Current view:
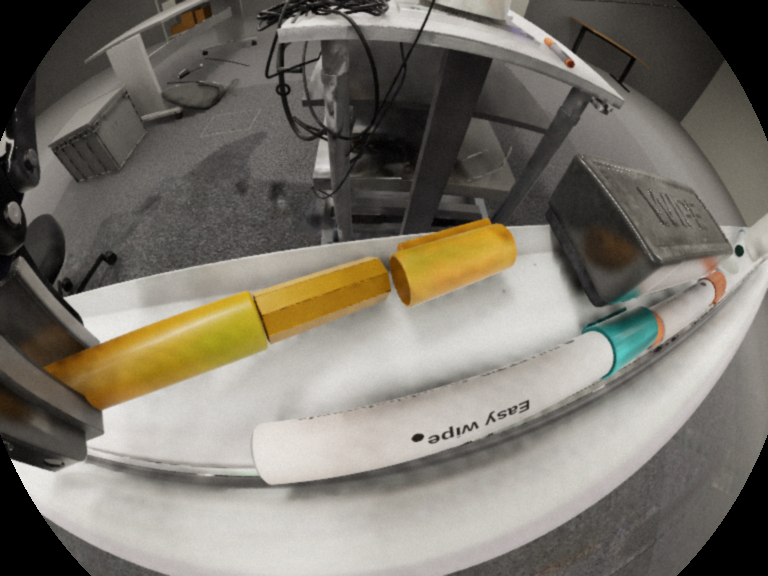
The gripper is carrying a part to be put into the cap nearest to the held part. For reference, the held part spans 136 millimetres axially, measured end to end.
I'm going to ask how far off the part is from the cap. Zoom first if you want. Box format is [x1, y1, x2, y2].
[180, 190, 430, 440]
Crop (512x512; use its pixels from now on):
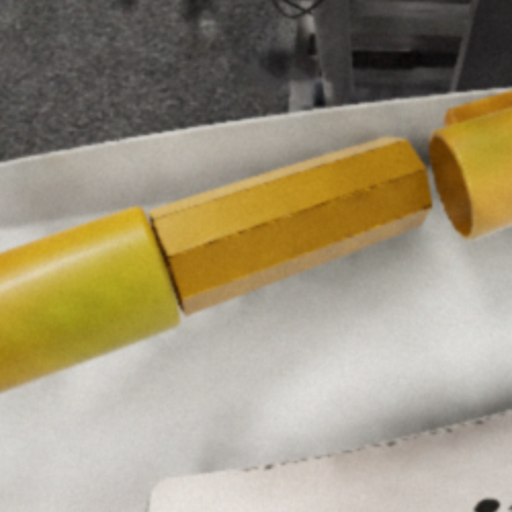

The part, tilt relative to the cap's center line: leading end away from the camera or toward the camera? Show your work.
If it were straight, the part would be seen about 79° from end-on
It's seen about 61° from end-on
Its rear end leans 79 - 61 = 18° toward the camera, so its leading end points away from the camera
Answer: Away

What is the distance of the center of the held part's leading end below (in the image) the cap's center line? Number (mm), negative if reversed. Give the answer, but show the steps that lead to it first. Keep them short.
Leading end at x=404, y=180, cap at x=450, y=186
Gap along the axis ≈ 5.1 mm
Pushed straight in, it lands at x=437, y=170
Its miss has a component of 20.0 px up in the image
Scale that way ≈ 6.98 px/mm
Offset = 20.0 / 6.98 = 2.9 mm
Answer: -2.9
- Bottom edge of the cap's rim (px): x=466, y=237
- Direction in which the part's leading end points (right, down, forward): [0.82, -0.30, 0.49]
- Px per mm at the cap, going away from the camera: 1.9
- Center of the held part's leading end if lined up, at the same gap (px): x=416, y=198
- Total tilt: 18°
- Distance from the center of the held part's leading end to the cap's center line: 5.0 mm
